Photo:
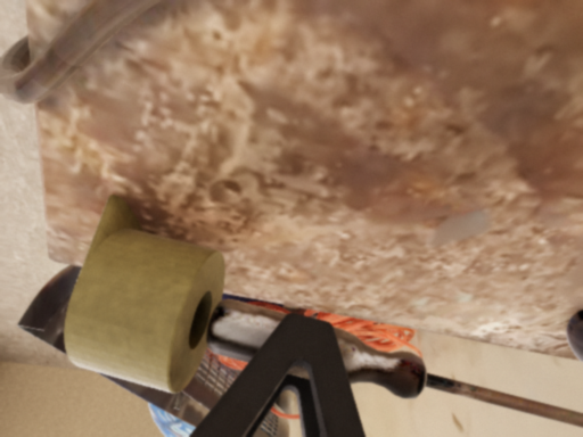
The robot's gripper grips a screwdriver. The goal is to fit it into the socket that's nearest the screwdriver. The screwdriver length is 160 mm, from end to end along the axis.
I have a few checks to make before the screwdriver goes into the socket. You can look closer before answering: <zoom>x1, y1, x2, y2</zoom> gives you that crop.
<zoom>140, 137, 440, 437</zoom>
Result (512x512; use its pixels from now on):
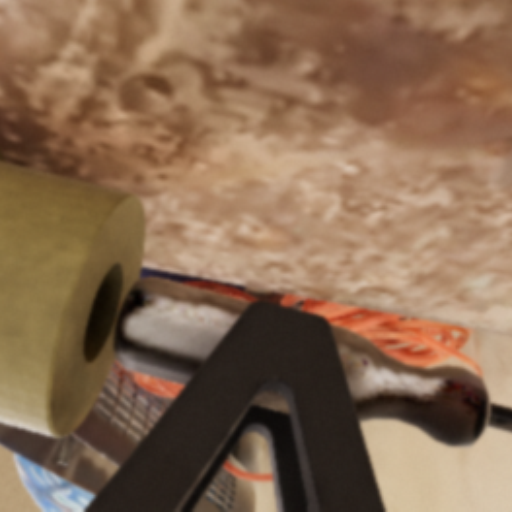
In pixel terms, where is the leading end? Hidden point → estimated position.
[120, 316]
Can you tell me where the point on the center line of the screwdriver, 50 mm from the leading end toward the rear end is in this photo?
[379, 384]
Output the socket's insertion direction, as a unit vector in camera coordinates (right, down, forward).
[-0.97, -0.22, 0.10]
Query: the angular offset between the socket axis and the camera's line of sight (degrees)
76 degrees
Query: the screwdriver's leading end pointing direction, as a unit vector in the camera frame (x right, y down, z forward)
[-0.97, -0.23, 0.08]
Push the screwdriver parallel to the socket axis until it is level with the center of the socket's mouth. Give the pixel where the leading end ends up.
[102, 311]
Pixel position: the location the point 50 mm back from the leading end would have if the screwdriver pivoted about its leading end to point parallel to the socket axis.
[380, 384]
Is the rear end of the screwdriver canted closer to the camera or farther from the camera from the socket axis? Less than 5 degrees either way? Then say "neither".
neither
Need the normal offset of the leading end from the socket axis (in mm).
2 mm
